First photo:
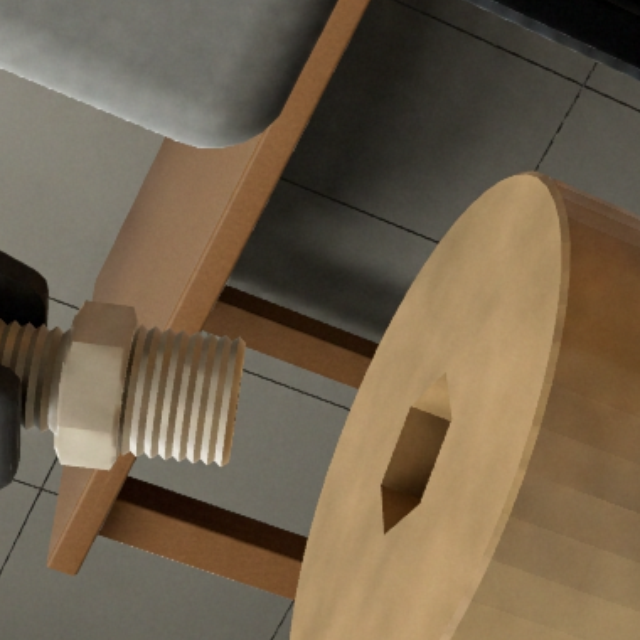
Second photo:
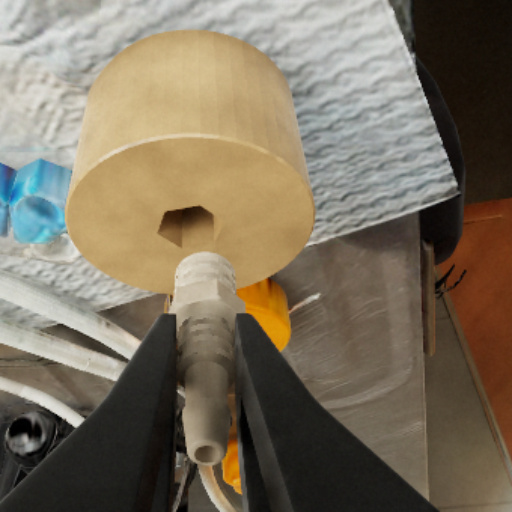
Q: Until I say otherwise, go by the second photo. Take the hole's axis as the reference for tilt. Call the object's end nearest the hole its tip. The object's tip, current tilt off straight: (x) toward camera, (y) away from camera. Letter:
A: y

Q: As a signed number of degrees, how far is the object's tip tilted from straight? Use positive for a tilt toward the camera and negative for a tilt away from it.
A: -18°

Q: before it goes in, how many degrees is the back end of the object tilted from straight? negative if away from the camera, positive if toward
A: +18°

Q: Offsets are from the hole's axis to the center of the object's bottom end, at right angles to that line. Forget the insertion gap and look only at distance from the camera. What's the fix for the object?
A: Move it away from the camera.

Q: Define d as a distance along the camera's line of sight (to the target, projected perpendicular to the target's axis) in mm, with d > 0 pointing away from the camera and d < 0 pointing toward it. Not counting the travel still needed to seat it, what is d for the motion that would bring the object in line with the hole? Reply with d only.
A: 5

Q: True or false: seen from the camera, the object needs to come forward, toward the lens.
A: False

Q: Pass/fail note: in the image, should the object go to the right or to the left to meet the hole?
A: To the left

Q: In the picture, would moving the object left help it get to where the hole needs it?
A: Yes
